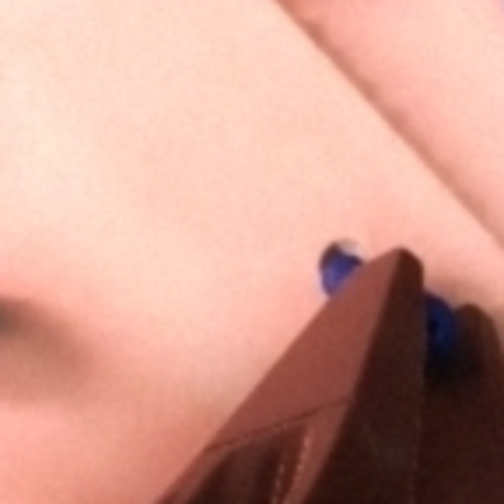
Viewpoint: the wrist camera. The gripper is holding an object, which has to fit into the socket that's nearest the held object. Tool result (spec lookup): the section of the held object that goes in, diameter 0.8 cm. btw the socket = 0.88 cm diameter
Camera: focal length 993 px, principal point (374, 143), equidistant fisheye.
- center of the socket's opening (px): (346, 266)
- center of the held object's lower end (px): (343, 276)
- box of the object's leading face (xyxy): [320, 252, 366, 299]
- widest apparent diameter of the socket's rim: 54 px
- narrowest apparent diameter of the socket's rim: 51 px
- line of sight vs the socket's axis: 17°
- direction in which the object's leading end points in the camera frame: [-0.40, -0.19, 0.90]
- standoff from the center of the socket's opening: 2 mm
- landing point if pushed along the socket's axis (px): (340, 275)
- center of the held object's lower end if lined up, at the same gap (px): (349, 266)
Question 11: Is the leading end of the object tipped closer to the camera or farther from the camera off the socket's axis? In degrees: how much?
Can't tell exactly from this view: somewhere between 17° closer and 42° farther. I'd look again from closer, or from another side.
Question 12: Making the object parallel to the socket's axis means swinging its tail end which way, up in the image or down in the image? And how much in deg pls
Hard to tell from this view: somewhere between 28° up and 31° down. I'd look again from closer, or from another side.
